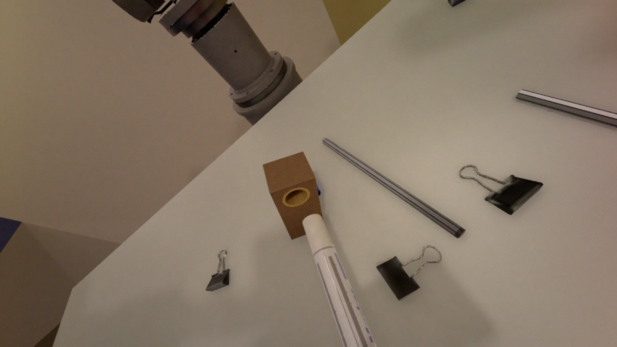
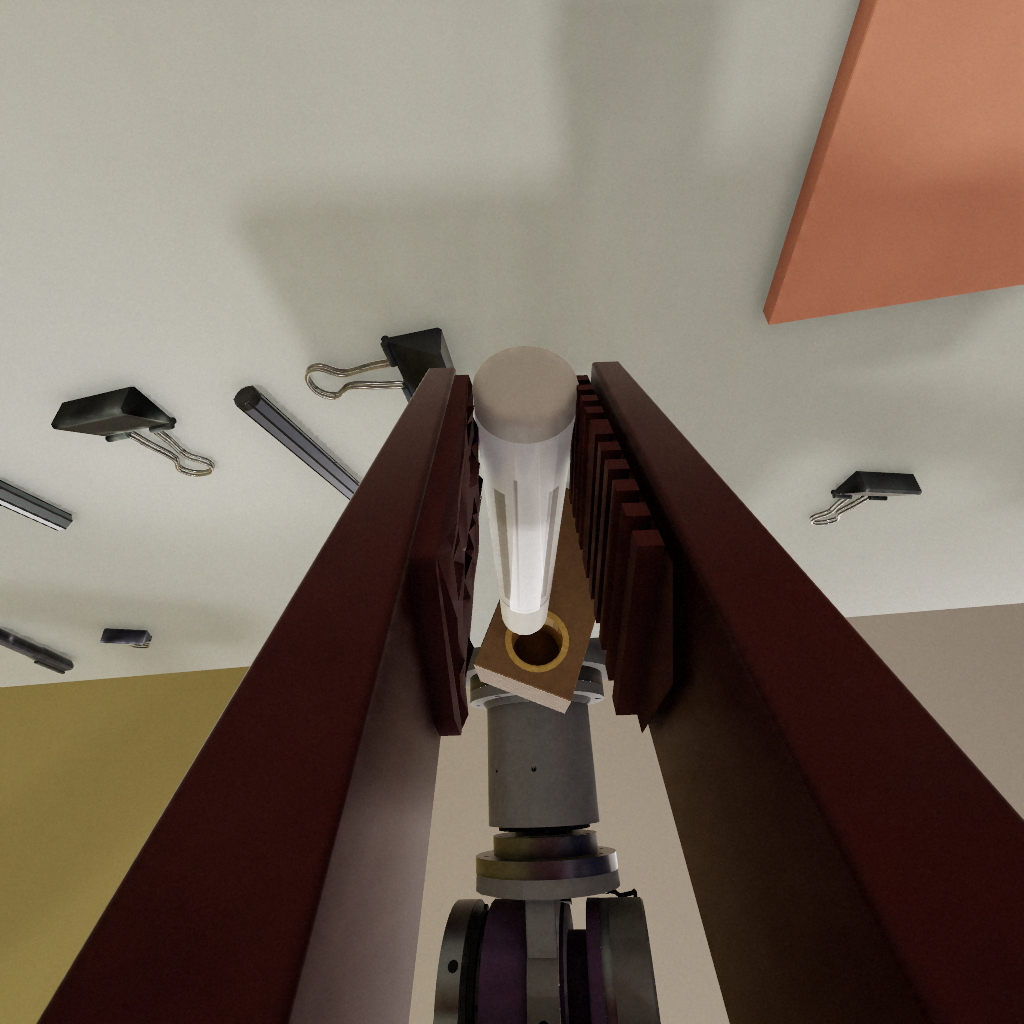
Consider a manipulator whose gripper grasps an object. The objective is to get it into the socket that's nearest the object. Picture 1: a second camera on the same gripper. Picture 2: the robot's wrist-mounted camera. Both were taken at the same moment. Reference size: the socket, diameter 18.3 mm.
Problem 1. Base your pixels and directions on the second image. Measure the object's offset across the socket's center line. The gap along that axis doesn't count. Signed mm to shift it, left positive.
-4.5 mm

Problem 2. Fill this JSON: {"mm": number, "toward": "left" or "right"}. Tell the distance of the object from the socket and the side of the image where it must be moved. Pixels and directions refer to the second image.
{"mm": 4.5, "toward": "right"}

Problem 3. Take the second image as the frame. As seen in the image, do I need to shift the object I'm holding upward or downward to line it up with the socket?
downward

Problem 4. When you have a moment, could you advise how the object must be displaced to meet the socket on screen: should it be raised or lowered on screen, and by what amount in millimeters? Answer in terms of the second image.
Lowered, 2.6 mm

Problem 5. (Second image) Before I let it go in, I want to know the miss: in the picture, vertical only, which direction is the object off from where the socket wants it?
Up
